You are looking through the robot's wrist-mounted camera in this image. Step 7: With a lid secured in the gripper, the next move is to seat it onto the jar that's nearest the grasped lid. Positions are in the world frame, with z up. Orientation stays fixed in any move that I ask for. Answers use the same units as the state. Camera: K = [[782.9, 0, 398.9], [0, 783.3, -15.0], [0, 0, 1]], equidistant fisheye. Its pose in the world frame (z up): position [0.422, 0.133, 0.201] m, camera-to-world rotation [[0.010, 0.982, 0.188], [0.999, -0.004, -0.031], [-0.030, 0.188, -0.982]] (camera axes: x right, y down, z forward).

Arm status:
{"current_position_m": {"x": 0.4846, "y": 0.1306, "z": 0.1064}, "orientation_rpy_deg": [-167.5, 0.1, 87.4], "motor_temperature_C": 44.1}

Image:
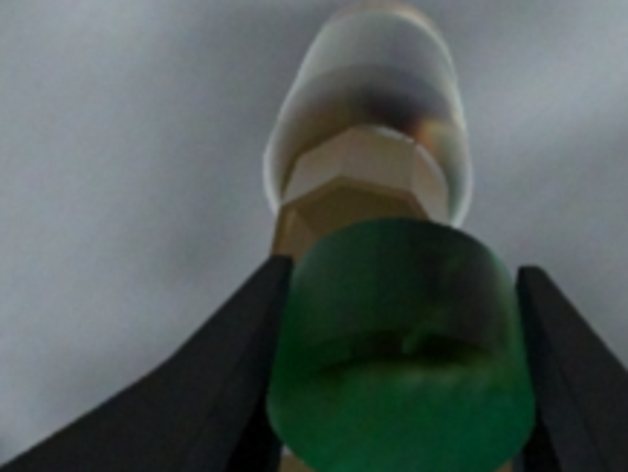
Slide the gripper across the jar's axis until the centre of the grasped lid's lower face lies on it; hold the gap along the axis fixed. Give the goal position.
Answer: {"x": 0.4807, "y": 0.1239, "z": 0.1064}
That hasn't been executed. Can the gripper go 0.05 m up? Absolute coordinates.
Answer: {"x": 0.4846, "y": 0.1306, "z": 0.1564}
